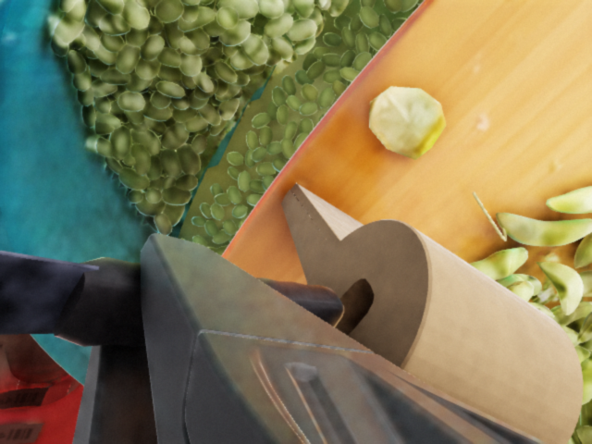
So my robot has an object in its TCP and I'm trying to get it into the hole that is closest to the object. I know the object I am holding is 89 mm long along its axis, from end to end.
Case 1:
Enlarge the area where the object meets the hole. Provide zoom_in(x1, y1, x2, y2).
zoom_in(240, 220, 410, 390)
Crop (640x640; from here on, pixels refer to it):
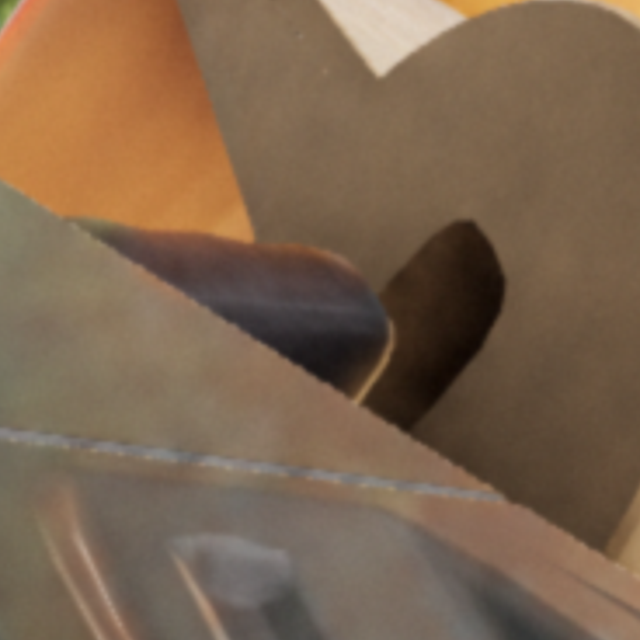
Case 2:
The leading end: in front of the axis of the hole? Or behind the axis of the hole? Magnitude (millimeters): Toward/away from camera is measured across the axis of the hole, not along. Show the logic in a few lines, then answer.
Leading end at (345, 364), hole at (408, 343)
Gap along the axis ≈ 2.5 mm
Pushed straight in, it lands at (376, 380)
Its miss has a component of 12.9 px away from the viewer
Scale that way ≈ 9.02 px/mm
Offset = 12.9 / 9.02 = 1.4 mm
Answer: Behind, 1.4 mm
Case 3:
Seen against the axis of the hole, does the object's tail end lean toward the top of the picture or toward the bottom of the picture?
Down
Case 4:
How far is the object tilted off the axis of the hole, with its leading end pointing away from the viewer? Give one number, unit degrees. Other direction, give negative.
+21
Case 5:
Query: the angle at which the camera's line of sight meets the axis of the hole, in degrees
56 deg
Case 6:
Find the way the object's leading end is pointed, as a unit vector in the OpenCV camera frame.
[0.68, 0.18, 0.71]
